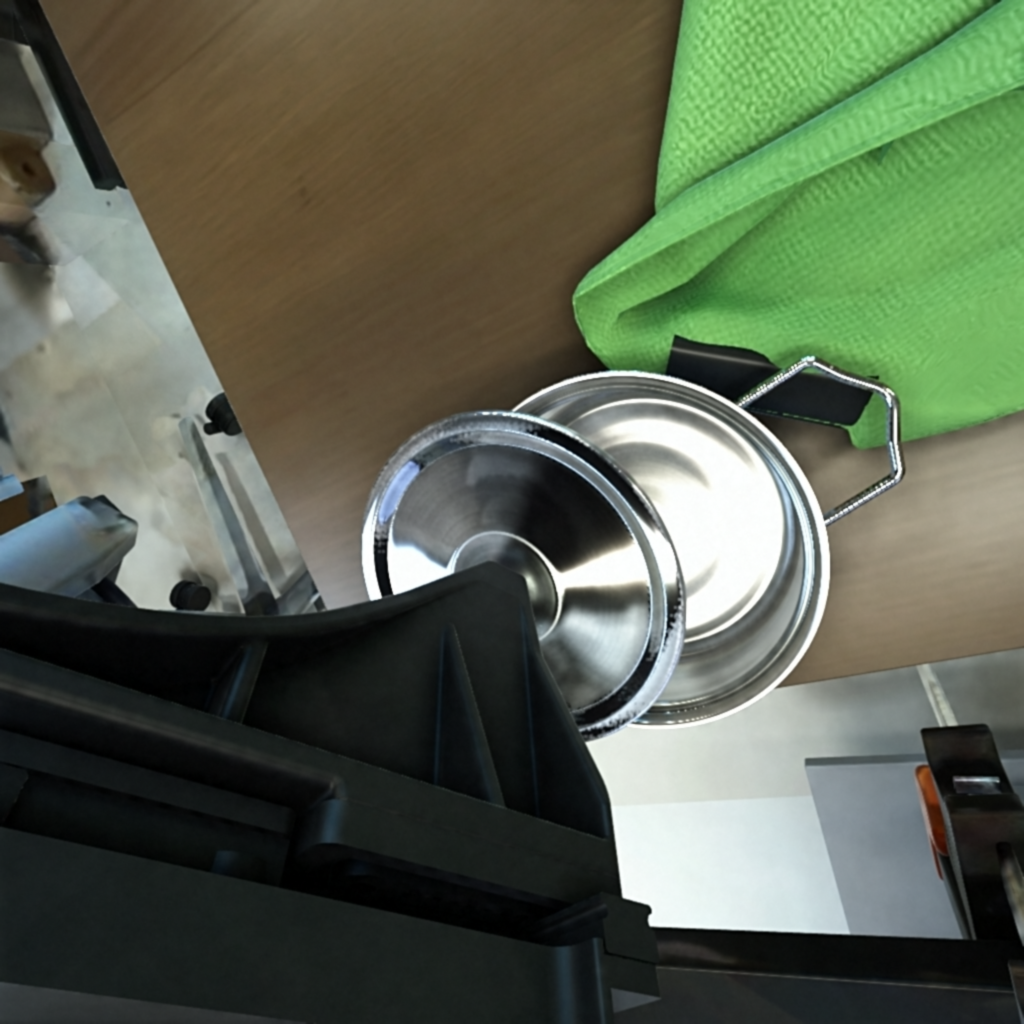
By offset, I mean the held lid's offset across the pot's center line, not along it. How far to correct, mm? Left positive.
-29.9 mm

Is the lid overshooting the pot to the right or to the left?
left

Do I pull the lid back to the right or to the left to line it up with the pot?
right

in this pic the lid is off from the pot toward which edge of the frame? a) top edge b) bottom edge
b

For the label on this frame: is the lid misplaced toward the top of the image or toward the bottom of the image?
Bottom

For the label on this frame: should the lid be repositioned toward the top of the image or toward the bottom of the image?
Top

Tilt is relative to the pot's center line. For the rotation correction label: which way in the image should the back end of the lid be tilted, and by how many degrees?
Right, 4°

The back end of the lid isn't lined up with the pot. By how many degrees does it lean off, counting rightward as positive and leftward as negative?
-4°

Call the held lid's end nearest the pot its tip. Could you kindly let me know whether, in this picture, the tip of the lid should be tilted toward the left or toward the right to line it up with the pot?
The tip should be tilted toward the left.
